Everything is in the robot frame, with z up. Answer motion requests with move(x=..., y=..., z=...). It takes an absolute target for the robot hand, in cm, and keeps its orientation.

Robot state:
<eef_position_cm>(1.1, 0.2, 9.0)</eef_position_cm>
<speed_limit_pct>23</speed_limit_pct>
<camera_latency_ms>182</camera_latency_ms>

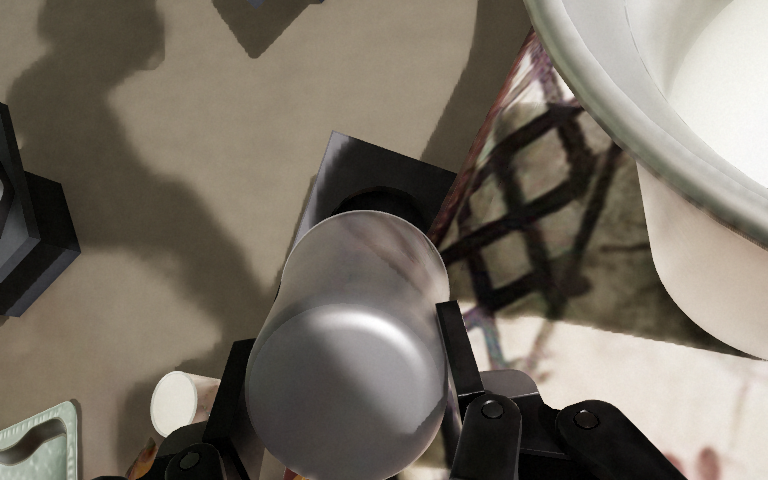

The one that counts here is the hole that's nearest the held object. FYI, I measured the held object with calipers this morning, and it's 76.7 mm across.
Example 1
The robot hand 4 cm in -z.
move(x=1.1, y=0.2, z=5.0)
